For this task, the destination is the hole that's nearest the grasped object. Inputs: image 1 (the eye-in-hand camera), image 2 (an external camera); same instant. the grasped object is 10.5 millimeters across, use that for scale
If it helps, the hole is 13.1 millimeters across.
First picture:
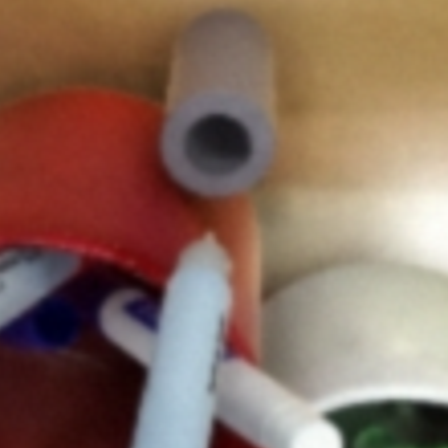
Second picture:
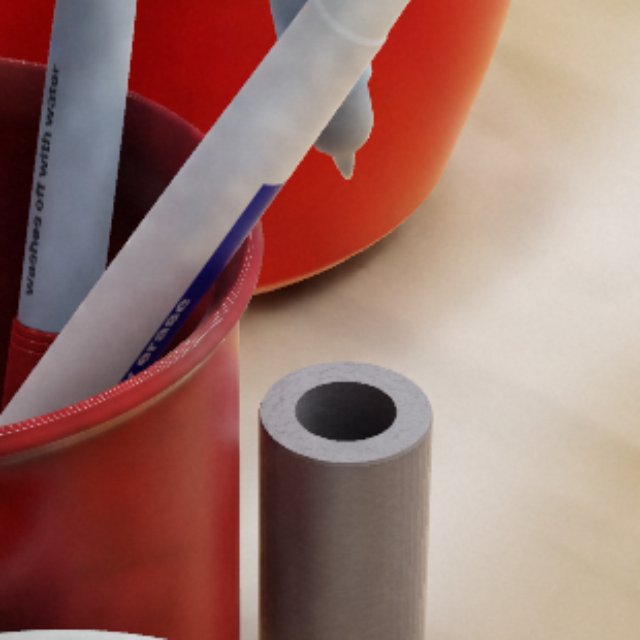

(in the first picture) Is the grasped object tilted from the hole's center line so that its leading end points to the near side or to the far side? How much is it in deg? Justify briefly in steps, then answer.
If it were straight, the grasped object would be seen about 29° from end-on
It's seen about 39° from end-on
Its tail end leans 39 - 29 = 10° to the far side, so its leading end points to the near side
=> 10° to the near side
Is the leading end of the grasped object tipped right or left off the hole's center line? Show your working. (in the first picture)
Leading end at (210, 234)
30 mm back along its center line: (186, 357)
If it were straight, that would be at (203, 333)
The difference has a component of 14.7 px left
At about 6.7 px/mm, that's 14.7 / 6.7 = 2.2 mm
Its tail end leans asin(2.2 / 30) = 4° that way, so its leading end points right
=> right
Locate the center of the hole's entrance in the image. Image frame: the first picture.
(217, 145)
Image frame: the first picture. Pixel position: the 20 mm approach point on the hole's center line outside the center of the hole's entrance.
(214, 193)
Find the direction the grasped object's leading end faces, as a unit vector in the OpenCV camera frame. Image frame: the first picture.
[0.16, -0.69, 0.71]
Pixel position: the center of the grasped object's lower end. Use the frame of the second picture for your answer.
(348, 177)
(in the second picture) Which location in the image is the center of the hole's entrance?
(345, 410)
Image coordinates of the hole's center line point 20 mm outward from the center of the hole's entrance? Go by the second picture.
(348, 280)
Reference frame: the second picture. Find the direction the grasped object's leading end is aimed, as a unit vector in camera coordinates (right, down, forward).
[0.15, 0.81, 0.57]
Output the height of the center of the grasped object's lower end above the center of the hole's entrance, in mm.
35.1
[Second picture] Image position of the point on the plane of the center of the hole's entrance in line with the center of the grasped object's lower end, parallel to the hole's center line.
(343, 410)
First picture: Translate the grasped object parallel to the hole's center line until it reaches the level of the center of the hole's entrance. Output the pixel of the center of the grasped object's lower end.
(216, 146)
